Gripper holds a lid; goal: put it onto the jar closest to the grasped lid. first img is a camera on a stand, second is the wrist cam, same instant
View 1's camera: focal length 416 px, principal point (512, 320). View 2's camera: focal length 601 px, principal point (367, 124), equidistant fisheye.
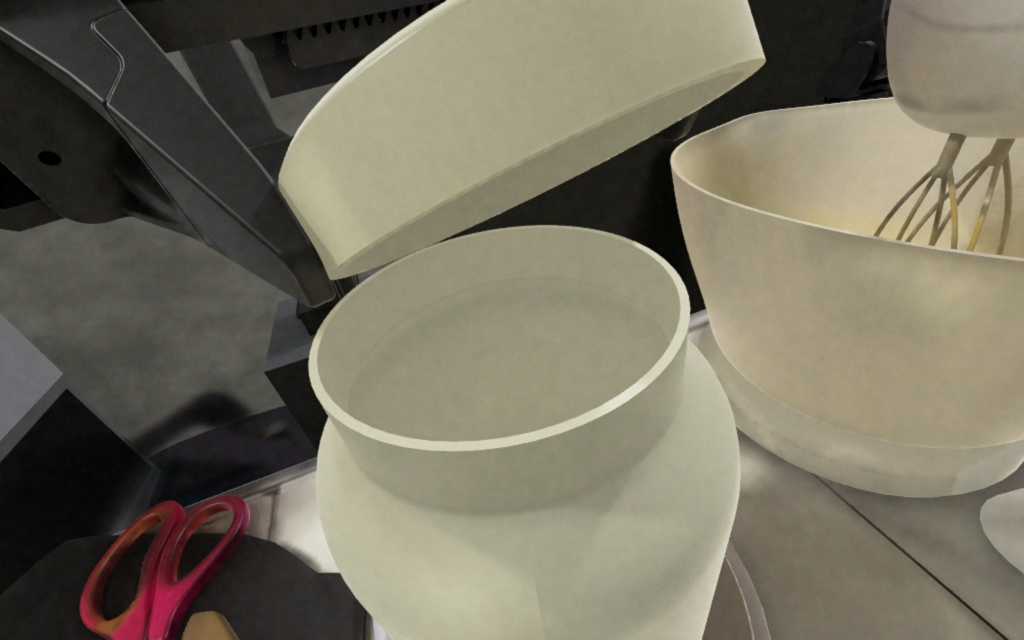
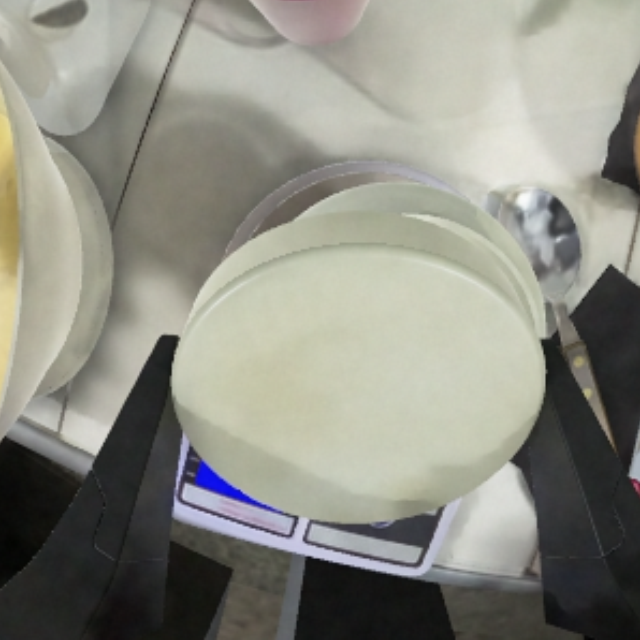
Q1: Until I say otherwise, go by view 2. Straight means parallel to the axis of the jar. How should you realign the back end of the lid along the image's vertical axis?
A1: Tilt it up
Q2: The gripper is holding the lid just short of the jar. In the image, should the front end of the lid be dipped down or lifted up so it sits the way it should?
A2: down
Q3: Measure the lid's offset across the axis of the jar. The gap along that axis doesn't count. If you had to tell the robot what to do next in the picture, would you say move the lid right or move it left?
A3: I'd say move it right.
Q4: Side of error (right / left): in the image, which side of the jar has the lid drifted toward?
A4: Left
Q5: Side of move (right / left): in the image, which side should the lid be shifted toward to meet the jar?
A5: Right
